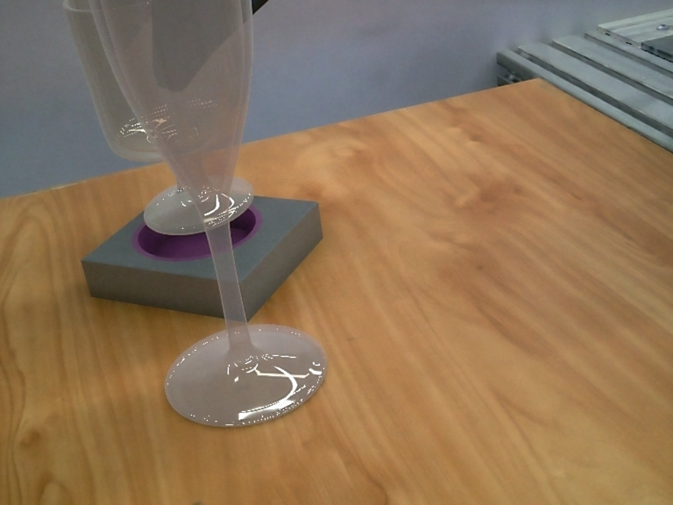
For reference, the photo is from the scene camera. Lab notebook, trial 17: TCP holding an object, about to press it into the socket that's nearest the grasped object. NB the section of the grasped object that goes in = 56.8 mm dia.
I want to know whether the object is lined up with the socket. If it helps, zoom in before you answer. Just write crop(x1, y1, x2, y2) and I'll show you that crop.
crop(80, 40, 340, 300)
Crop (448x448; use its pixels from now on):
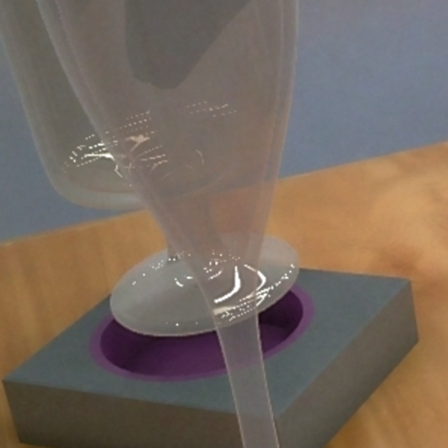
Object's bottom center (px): (206, 289)
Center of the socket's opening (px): (202, 324)
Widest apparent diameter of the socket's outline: 206 px
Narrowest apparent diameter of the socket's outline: 90 px
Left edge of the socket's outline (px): (100, 345)
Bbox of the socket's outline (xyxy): [100, 278, 303, 376]
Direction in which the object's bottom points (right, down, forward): [0.18, 0.84, 0.51]
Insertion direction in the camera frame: [0.11, 0.87, 0.48]
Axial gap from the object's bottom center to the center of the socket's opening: 11.6 mm
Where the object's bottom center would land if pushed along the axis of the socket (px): (214, 323)
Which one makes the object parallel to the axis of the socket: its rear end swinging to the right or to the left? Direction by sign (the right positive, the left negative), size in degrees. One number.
4
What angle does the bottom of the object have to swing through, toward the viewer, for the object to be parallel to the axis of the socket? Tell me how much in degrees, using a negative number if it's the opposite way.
1
